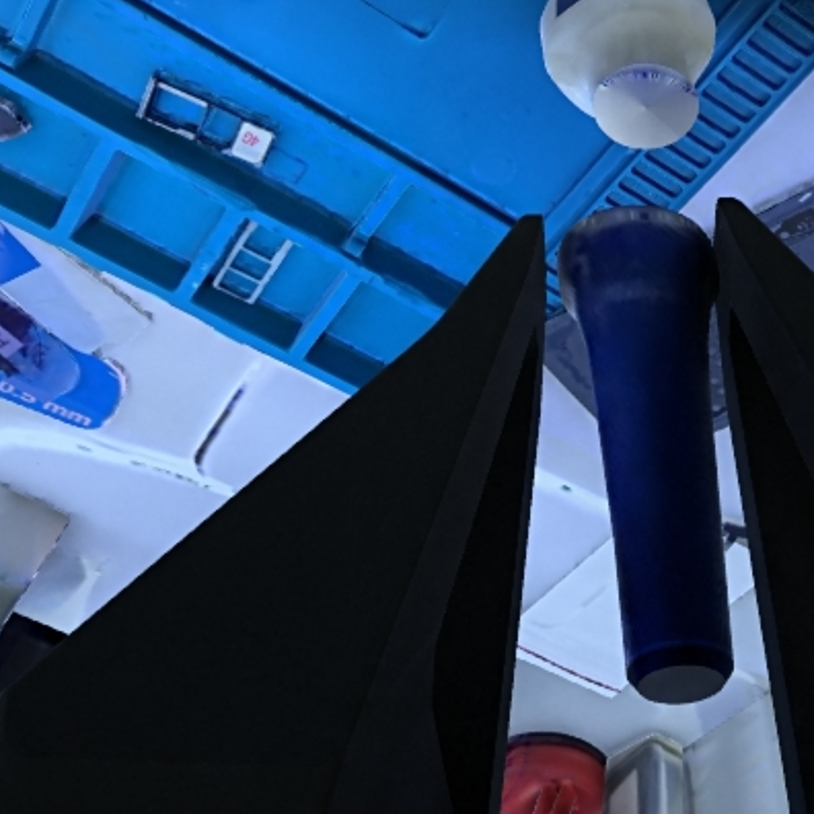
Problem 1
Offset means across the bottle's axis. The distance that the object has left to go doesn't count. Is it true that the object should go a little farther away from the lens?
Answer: No
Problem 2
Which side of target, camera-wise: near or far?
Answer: Far.
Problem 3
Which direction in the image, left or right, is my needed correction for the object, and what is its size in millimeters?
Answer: Right, 3 mm
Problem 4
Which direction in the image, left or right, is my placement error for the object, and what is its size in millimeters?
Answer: Left, 3 mm
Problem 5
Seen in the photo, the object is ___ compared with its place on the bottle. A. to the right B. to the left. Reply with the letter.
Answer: B
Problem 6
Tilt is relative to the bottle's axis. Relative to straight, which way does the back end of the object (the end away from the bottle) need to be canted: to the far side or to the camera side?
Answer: Camera side
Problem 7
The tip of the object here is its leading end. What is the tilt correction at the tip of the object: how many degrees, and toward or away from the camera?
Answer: 6° away from the camera
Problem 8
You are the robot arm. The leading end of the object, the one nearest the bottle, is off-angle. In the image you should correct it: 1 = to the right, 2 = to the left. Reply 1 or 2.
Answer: 1
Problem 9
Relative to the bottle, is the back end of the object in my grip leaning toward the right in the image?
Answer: Yes
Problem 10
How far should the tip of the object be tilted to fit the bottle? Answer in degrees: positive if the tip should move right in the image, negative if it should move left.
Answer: +3°
